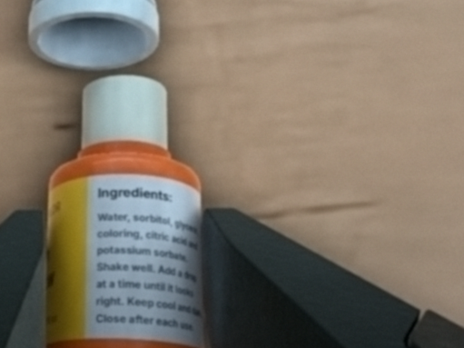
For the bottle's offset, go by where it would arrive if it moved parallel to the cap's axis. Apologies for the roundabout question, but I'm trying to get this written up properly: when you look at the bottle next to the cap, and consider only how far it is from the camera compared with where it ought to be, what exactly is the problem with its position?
It's too far from the camera

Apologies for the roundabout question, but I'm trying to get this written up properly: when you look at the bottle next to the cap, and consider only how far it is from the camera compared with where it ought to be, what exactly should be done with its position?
Move it closer to the camera

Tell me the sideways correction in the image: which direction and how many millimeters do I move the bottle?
Left, 4 mm
